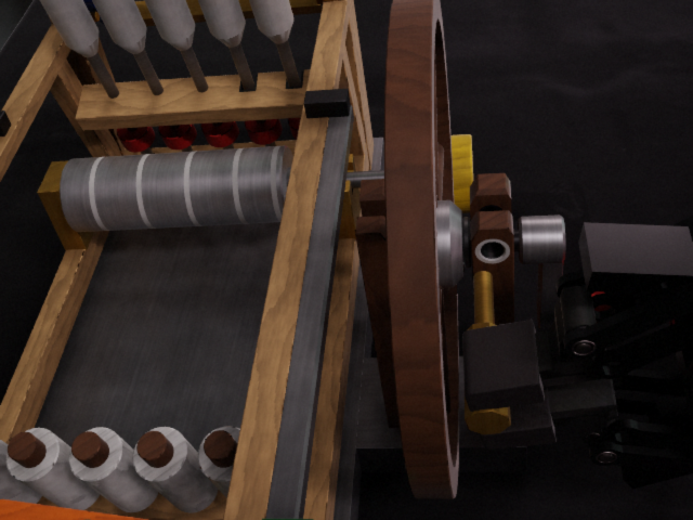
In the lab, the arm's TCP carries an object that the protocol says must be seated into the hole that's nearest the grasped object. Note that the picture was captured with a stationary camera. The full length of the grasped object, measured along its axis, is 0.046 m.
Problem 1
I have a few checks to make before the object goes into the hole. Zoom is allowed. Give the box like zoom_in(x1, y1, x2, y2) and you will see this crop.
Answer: zoom_in(400, 210, 540, 350)
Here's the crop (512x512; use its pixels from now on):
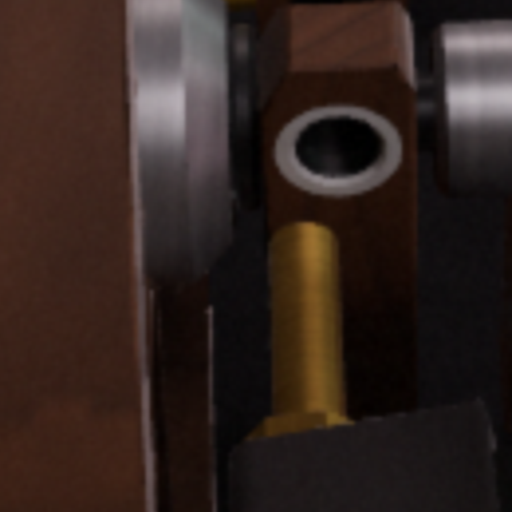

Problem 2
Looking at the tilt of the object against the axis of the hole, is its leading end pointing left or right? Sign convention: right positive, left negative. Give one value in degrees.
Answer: 0

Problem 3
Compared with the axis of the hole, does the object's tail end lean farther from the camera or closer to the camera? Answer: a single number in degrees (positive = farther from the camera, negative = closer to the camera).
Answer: 1

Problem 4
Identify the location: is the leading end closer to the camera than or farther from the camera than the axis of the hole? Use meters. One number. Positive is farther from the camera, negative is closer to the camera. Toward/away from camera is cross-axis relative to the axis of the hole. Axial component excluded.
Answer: 0.007

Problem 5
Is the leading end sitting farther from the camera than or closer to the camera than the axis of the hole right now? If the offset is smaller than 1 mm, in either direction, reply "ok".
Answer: farther

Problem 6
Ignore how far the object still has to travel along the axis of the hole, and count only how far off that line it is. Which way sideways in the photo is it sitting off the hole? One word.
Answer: left

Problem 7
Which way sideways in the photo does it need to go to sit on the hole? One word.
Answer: right
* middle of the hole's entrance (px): [338, 150]
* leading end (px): [303, 236]
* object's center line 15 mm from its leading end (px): [308, 398]
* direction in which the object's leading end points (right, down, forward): [0.08, -0.74, 0.67]
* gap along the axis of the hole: 0.002 m
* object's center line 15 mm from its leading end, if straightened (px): [307, 396]
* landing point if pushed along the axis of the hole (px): [302, 220]
